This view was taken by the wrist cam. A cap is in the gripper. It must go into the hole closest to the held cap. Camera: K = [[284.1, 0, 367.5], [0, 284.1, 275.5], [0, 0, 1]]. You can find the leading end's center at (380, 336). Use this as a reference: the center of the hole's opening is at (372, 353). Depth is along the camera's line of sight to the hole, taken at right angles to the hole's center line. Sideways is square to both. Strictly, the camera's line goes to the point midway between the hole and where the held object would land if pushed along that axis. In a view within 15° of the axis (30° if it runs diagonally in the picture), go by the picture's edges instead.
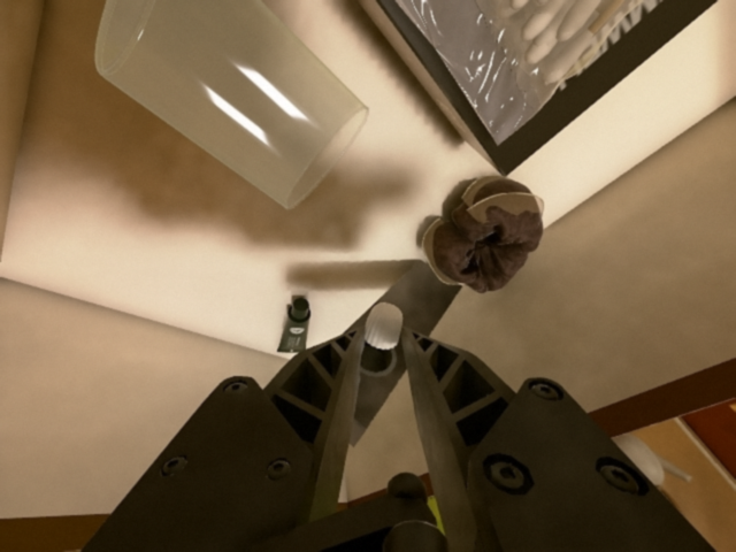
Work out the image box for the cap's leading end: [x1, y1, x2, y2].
[362, 324, 398, 349]

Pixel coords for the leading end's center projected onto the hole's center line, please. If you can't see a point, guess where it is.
(381, 337)

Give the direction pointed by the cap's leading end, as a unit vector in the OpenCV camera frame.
[-0.21, 0.86, 0.47]

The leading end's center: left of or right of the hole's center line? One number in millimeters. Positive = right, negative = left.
-0.4

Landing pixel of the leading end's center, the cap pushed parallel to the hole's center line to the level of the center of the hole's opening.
(372, 352)

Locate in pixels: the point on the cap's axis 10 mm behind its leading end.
(386, 317)

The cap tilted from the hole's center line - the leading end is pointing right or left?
right

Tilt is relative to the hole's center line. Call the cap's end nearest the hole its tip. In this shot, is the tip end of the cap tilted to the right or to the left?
It's tilted to the right.

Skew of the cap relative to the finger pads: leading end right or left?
left

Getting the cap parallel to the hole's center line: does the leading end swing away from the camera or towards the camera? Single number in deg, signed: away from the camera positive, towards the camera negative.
11

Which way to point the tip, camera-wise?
Away from the camera.

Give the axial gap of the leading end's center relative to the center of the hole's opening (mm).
12.6 mm

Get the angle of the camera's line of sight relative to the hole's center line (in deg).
36 degrees

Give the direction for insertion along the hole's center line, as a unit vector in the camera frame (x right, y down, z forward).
[-0.27, 0.71, 0.65]
